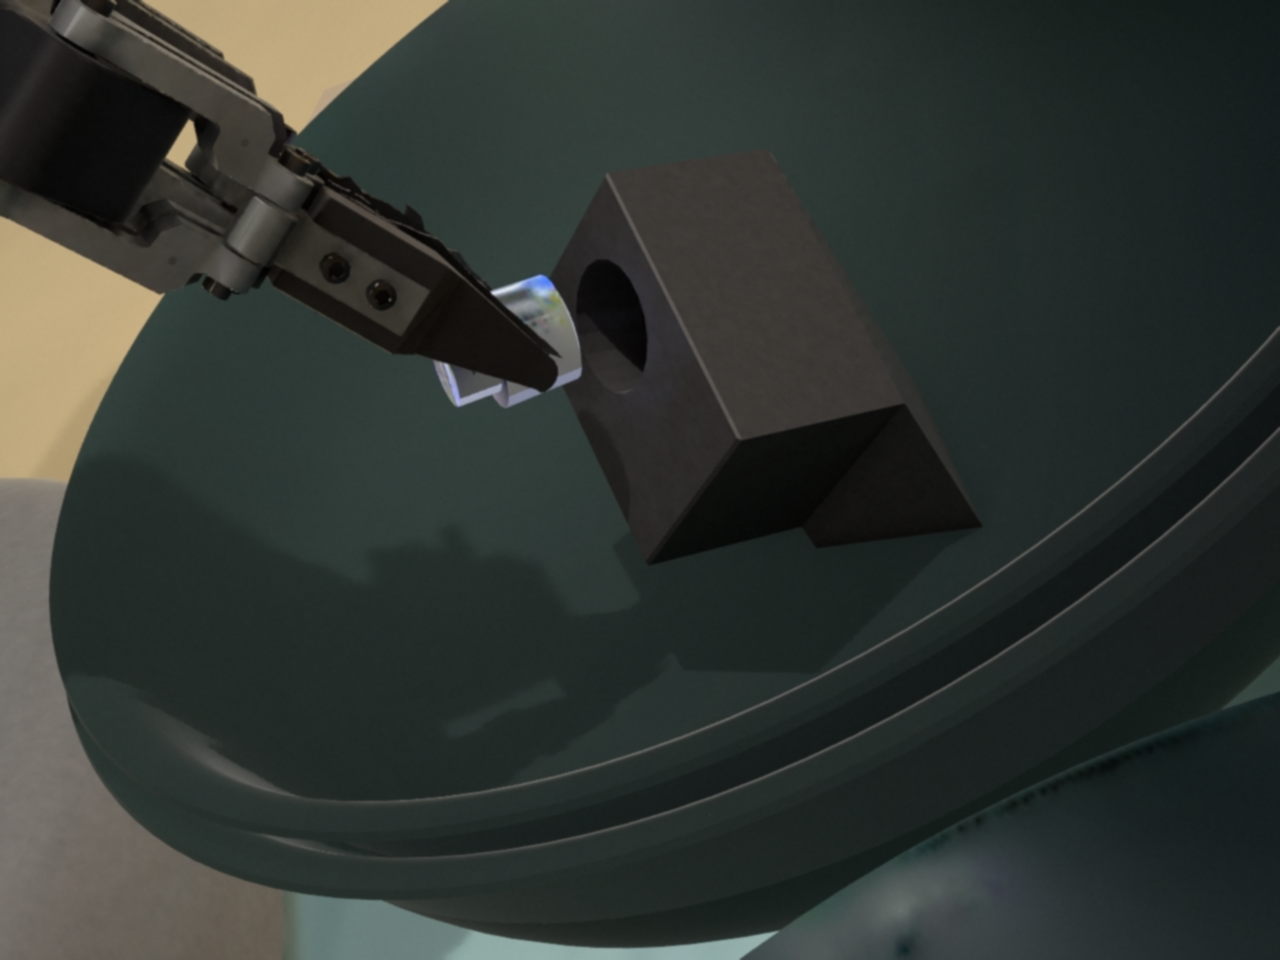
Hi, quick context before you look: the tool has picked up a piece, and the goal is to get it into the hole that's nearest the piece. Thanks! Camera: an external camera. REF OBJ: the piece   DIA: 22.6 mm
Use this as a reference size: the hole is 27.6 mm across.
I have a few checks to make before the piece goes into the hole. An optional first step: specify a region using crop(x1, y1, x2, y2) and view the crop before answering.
crop(360, 180, 650, 470)
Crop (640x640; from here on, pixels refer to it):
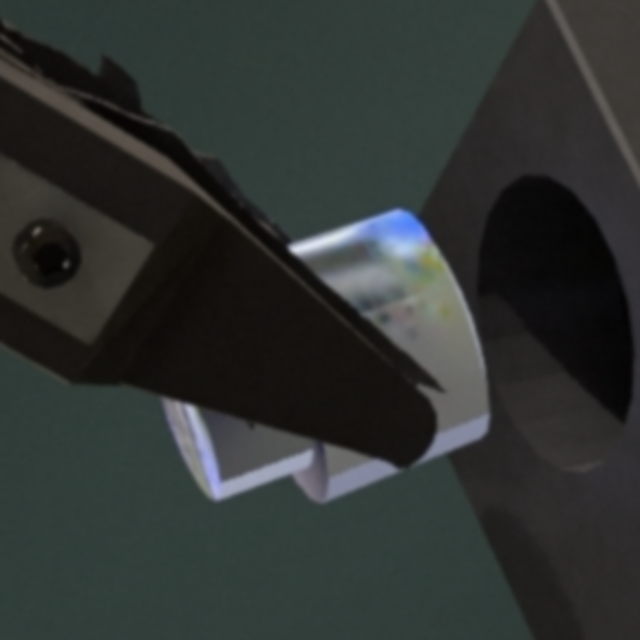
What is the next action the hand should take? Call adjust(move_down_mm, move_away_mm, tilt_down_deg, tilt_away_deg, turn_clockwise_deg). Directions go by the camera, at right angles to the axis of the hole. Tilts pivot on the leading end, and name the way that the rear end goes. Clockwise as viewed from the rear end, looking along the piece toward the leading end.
adjust(2.1, 0.6, -9, -14, 0)
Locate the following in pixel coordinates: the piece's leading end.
[449, 320]
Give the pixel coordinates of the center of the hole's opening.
[553, 323]
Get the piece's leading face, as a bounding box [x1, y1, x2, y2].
[400, 206, 498, 433]
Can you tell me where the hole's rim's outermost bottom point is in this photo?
[582, 472]
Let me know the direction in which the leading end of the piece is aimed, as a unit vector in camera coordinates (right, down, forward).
[0.90, -0.35, 0.25]
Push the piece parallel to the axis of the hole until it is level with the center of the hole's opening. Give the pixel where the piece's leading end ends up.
[552, 301]
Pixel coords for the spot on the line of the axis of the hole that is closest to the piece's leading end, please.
[450, 343]
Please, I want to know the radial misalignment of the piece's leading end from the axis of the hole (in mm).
2
